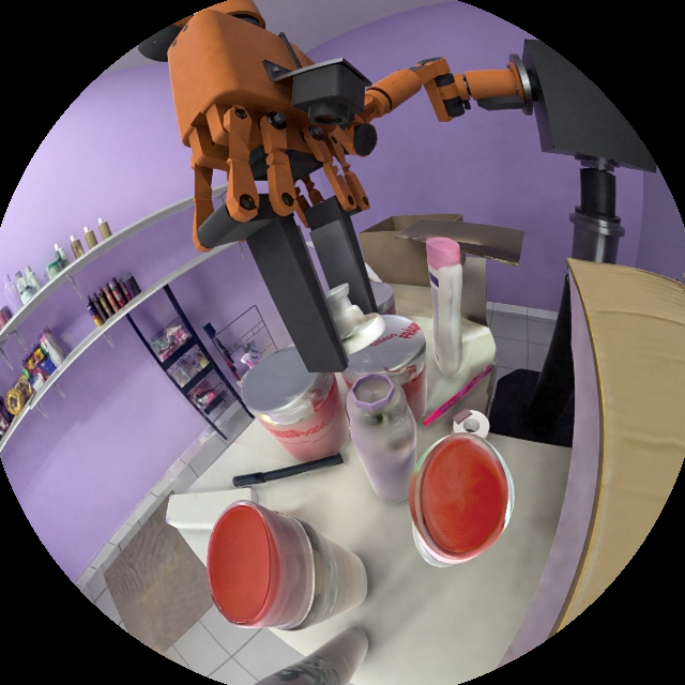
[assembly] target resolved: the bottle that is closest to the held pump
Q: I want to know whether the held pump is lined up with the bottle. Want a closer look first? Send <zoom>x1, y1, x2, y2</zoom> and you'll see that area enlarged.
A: <zoom>250, 210, 460, 420</zoom>
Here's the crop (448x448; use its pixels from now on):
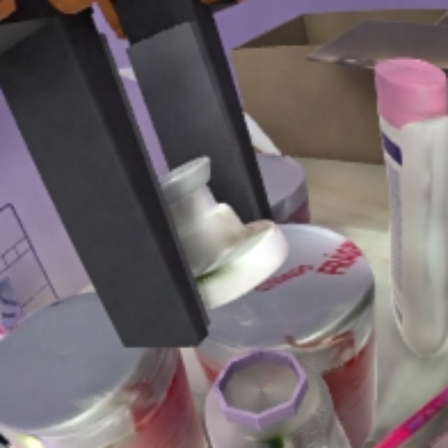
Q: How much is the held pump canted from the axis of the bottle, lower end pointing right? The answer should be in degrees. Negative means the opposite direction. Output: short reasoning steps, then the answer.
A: Lower end at [231, 279]
20 mm back along its center line: [188, 205]
If it were straight, that would be at [211, 206]
The difference has a component of 22.6 px left
At about 4.57 px/mm, that's 22.6 / 4.57 = 4.9 mm
Its top leans asin(4.9 / 20) = 14° that way, so its lower end points right
Final answer: +14
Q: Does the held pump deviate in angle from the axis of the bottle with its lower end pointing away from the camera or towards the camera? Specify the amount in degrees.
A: 19° towards
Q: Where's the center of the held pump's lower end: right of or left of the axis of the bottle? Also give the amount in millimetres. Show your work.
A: Lower end at [231, 279], bottle at [259, 380]
Gap along the axis ≈ 35.5 mm
Pushed straight on, it lands at [258, 380]
Its miss has a component of 0.8 px left
Scale that way ≈ 3.63 px/mm
Offset = 0.8 / 3.63 = 0.2 mm
Final answer: 0.2 mm left
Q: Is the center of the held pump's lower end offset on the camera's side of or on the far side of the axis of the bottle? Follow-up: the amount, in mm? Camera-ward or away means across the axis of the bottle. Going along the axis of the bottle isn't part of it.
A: 0.0 mm
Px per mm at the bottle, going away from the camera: 2.6
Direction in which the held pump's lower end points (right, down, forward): [0.50, 0.83, 0.25]
